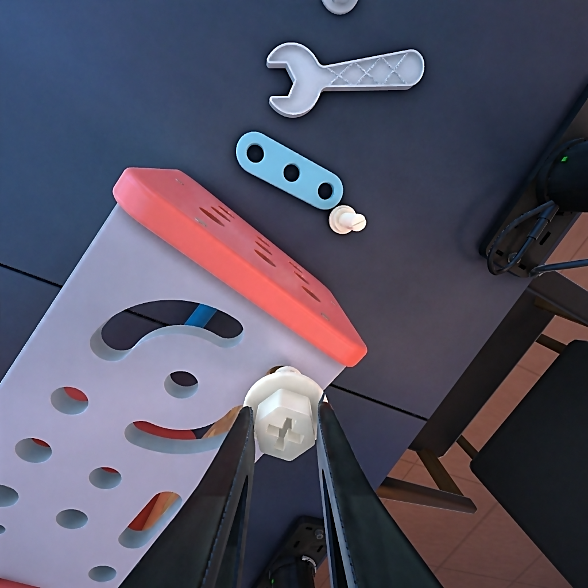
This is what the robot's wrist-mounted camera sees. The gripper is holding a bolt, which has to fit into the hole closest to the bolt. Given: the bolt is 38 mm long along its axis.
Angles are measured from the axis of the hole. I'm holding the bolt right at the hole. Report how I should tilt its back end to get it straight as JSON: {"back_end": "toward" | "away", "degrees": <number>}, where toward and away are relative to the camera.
{"back_end": "away", "degrees": 6.8}
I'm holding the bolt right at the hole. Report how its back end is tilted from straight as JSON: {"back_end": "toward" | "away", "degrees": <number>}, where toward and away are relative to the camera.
{"back_end": "toward", "degrees": 6.8}
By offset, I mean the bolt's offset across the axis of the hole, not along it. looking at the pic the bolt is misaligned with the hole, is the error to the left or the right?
to the right
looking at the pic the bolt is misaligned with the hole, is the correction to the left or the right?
to the left
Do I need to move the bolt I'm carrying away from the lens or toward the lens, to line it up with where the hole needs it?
I need to move it away from the lens.
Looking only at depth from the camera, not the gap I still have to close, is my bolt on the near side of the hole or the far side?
It's on the near side.
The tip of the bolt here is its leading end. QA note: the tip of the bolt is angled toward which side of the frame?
Right
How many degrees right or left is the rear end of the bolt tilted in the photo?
6.3° left.
